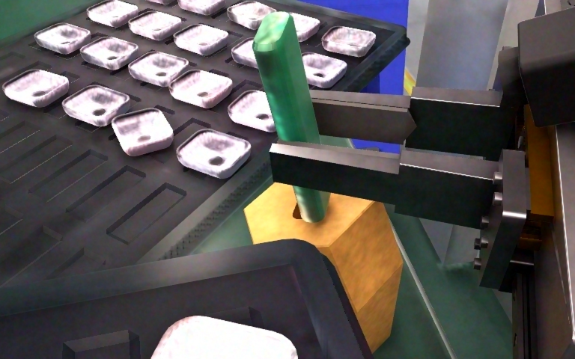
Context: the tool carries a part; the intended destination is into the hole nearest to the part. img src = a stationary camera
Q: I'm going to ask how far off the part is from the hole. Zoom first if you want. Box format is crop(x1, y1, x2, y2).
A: crop(150, 10, 440, 300)
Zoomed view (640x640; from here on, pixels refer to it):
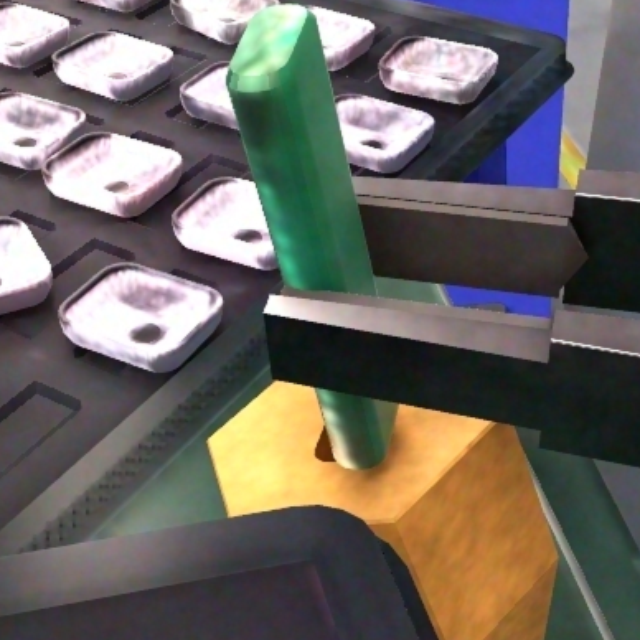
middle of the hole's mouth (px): [348, 424]
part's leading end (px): [368, 430]
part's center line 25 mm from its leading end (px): [344, 335]
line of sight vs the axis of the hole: 55°
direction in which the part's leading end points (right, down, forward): [0.20, 0.68, 0.70]
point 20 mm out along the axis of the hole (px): [313, 343]
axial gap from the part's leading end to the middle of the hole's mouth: 4.0 mm
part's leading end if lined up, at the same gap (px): [341, 408]
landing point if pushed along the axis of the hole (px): [375, 447]
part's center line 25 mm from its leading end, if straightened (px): [323, 323]
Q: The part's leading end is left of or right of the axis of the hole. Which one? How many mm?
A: 3.1 mm right
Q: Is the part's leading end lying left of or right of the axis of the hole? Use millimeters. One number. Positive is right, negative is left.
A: 3.1
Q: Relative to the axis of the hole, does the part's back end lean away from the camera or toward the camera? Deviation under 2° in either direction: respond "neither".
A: toward
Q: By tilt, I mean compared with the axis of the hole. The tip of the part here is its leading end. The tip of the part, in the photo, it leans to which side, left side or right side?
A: left
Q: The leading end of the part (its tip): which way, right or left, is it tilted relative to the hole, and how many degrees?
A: Left, 6°
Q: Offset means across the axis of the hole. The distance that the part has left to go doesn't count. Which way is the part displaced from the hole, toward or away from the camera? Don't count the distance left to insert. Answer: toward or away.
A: toward
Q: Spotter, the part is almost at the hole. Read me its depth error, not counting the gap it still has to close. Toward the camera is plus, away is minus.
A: +10.3 mm
